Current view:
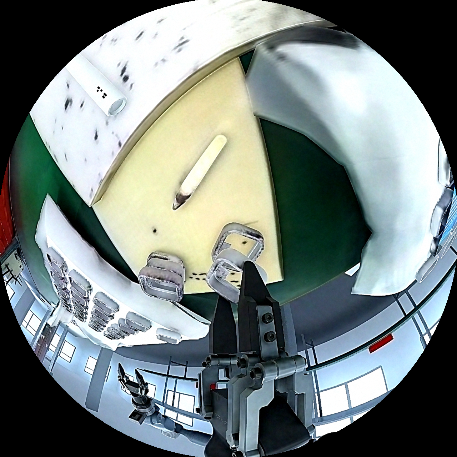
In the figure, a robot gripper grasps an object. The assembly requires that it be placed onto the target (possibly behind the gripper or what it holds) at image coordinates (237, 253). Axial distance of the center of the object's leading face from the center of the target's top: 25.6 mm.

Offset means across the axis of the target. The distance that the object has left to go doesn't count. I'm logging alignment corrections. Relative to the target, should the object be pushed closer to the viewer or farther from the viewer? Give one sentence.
It should be pushed closer to the viewer.
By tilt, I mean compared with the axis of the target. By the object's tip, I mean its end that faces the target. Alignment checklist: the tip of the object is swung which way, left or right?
right
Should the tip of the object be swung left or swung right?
It should be swung left.
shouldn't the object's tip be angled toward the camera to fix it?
yes
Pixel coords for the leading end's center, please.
(236, 275)
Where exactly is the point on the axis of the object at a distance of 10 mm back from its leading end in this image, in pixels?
(231, 283)
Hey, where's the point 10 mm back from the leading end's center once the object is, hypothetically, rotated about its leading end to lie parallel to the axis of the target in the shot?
(237, 284)
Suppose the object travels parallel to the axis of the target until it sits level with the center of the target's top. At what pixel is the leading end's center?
(236, 255)
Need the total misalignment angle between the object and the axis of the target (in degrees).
27.1
